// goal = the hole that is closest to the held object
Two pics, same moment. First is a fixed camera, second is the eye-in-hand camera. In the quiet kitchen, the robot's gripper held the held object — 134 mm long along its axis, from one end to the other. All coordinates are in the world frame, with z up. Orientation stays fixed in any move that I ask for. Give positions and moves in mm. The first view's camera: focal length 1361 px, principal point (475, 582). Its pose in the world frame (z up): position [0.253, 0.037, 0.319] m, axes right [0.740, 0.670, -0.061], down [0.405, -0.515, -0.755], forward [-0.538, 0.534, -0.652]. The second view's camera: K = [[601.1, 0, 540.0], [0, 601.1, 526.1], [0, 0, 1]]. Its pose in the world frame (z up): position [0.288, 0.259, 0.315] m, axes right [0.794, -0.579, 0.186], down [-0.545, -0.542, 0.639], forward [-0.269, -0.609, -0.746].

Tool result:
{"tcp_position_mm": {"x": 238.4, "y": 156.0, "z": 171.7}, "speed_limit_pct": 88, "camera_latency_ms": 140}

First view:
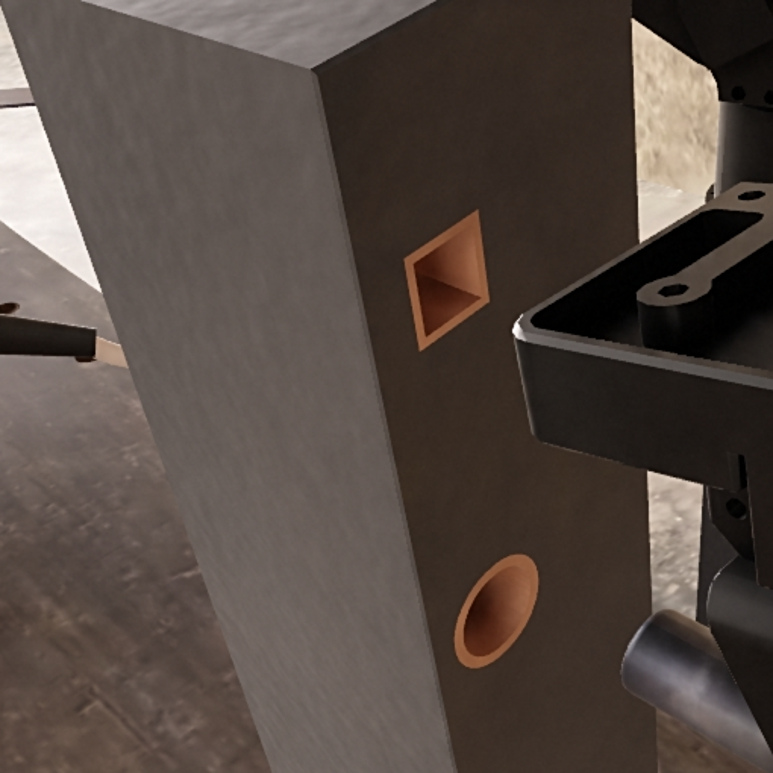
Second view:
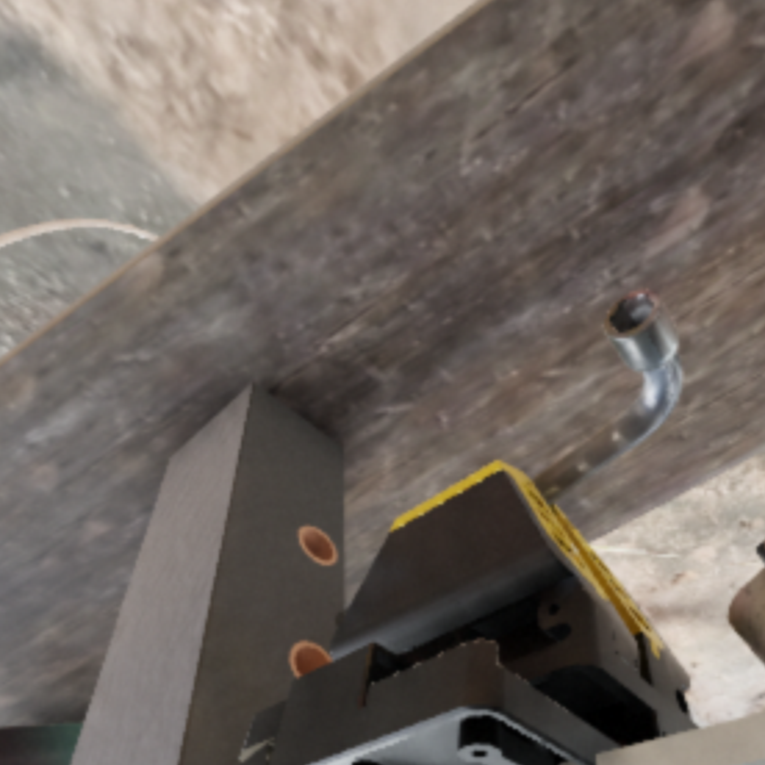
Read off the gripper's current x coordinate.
238.4
